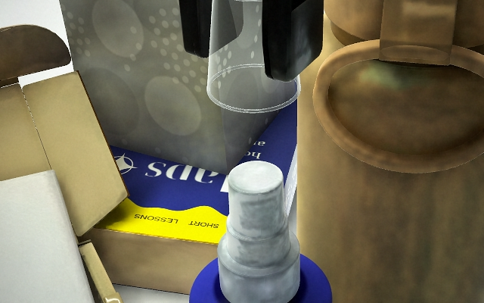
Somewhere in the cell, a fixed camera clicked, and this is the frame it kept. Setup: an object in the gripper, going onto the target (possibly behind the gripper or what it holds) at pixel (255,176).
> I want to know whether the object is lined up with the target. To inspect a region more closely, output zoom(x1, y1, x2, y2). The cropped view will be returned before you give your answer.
zoom(120, 0, 380, 260)
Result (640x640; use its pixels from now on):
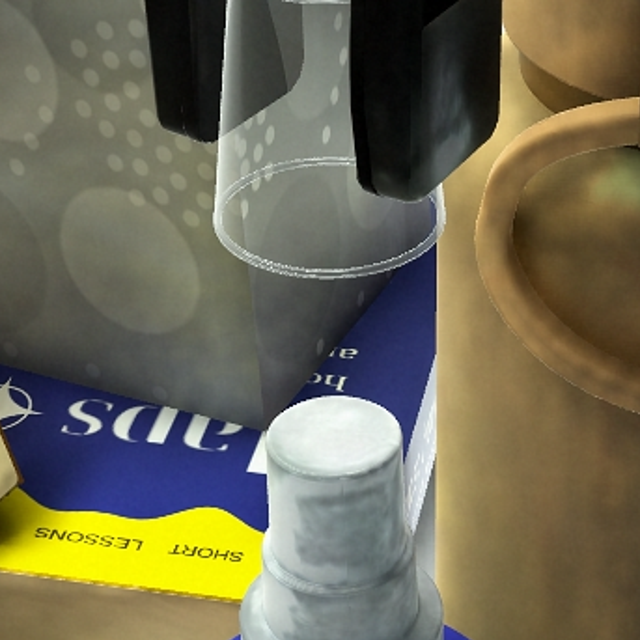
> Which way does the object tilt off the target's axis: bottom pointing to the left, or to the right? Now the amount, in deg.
1 degree left
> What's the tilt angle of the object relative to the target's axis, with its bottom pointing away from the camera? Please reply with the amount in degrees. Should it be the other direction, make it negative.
0
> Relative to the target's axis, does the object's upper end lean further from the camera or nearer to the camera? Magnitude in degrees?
0 degrees
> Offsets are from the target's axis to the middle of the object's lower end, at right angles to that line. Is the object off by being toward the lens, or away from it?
Away from the lens, 2.4 mm.
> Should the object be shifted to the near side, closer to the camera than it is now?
Yes
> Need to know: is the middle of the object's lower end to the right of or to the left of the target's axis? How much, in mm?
0.5 mm right
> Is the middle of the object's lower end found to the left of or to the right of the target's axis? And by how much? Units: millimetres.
0.5 mm right
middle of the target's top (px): (333,434)
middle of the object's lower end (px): (329,218)
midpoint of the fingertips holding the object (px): (325,133)
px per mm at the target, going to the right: 7.9
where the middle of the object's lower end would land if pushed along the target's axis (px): (336,422)
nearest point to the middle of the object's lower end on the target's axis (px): (325,229)
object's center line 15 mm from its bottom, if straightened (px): (325,104)
